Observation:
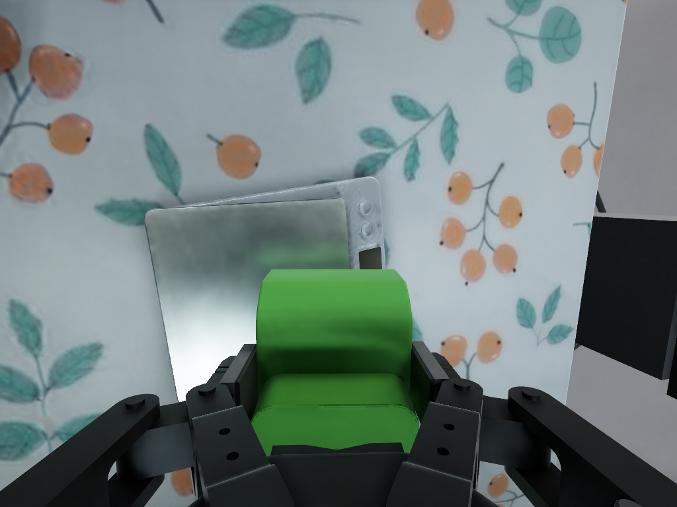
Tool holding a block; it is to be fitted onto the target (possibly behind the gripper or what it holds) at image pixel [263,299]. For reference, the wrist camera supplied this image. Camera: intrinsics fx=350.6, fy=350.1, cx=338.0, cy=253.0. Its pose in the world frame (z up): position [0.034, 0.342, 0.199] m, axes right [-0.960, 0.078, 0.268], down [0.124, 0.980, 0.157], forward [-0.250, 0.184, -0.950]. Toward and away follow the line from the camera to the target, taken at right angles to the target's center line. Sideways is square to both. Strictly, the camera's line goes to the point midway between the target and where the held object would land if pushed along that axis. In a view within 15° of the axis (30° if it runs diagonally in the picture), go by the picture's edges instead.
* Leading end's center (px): [333, 329]
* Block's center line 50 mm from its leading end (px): [334, 382]
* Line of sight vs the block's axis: 22°
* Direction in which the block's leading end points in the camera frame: [-0.02, -0.18, 0.98]
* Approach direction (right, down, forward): [-0.27, -0.16, 0.95]
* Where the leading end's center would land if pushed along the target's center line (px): [326, 319]
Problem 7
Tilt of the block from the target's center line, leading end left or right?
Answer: Right
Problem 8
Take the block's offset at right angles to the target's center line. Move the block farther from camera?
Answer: No
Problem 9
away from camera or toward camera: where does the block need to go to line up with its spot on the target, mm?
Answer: toward camera, 26.6 mm
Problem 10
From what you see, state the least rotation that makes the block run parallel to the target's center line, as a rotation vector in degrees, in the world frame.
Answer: [0, -14, 0]
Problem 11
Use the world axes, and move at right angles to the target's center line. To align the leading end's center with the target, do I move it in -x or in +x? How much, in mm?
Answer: +x, 32.4 mm
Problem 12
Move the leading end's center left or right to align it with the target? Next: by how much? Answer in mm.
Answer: Left, 25.2 mm
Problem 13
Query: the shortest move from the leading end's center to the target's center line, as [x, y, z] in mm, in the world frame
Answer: [32.4, -17.0, 0.0]
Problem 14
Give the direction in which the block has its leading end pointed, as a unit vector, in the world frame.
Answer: [-0.25, 0.01, -0.97]
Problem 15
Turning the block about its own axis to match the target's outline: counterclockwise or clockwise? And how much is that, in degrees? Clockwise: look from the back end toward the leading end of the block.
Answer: Counterclockwise, 5°
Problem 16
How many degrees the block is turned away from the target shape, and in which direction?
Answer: 5° clockwise
